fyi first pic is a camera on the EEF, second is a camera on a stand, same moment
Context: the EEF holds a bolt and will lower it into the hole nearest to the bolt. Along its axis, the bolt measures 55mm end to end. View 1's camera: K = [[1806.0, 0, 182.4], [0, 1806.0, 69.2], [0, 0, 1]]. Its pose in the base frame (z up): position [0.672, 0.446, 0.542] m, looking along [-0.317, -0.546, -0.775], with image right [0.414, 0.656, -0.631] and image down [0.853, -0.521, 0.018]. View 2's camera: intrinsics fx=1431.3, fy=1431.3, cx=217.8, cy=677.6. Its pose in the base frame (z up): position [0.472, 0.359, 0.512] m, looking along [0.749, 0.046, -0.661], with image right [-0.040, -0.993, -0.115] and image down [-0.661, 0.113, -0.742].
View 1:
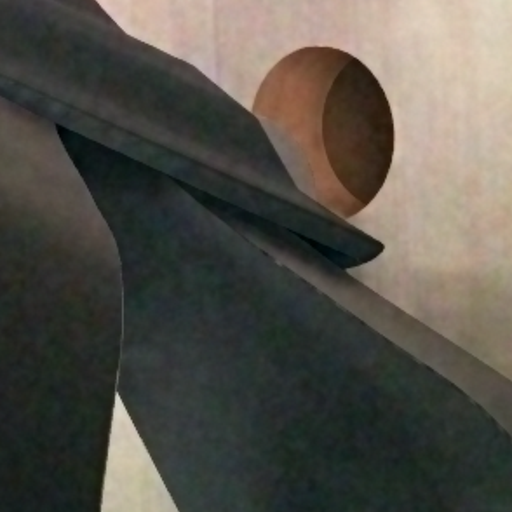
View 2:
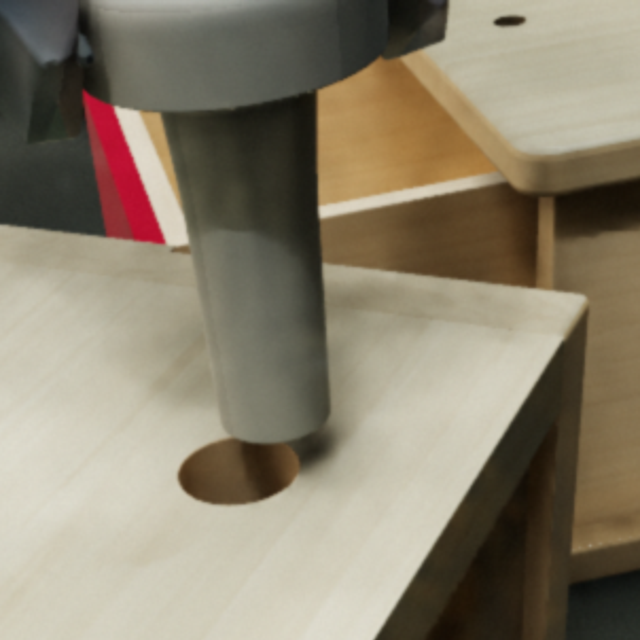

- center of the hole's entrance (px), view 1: [319, 134]
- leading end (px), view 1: [251, 194]
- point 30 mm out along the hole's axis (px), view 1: [97, 152]
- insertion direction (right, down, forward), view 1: [0.63, -0.02, 0.78]
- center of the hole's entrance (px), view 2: [238, 469]
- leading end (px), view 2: [275, 415]
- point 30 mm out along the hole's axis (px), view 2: [211, 254]
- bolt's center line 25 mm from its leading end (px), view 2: [253, 231]
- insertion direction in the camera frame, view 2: [0.11, 0.74, 0.66]
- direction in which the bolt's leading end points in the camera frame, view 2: [0.13, 0.75, 0.64]
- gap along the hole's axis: 5.8 mm
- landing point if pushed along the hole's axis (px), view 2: [279, 453]
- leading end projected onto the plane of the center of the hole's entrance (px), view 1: [289, 189]
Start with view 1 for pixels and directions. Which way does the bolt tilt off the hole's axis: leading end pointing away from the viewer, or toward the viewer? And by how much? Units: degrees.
1° away
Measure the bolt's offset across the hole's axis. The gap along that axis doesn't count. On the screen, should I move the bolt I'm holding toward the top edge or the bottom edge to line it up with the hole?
top
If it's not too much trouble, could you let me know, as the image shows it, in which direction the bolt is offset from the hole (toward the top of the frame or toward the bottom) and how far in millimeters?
Toward the bottom of the frame, 4.7 mm
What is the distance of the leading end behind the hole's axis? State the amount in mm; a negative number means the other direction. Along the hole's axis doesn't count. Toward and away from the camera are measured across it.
4.0
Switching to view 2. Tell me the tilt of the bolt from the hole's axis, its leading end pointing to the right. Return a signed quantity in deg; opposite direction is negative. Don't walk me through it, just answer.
1
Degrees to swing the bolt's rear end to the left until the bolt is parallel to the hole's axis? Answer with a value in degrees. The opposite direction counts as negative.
-1
